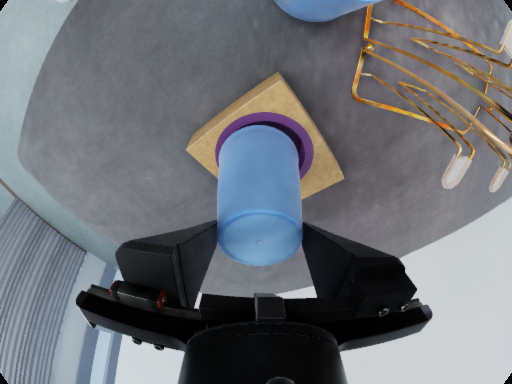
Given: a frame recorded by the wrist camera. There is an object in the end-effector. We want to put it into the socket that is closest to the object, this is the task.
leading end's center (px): (258, 162)
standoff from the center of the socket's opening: 0.79 cm
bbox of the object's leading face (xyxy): [218, 124, 298, 194]
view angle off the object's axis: 29°
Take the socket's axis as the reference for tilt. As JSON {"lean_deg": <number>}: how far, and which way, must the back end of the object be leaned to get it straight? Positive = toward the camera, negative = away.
{"lean_deg": -8}
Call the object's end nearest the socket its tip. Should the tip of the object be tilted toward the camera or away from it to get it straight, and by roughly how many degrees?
Toward the camera, 8°
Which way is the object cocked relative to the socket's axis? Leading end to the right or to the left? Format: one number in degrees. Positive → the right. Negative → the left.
-1
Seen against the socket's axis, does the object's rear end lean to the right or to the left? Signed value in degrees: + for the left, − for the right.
-1
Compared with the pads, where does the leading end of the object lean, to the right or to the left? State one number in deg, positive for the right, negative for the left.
-1
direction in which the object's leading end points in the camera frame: [0.01, -0.59, 0.80]
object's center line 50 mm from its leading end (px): (258, 190)
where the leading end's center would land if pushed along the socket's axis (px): (258, 158)
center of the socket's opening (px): (264, 157)
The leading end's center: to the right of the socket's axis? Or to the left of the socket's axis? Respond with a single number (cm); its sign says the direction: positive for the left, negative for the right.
0.63
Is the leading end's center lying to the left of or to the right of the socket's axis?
left
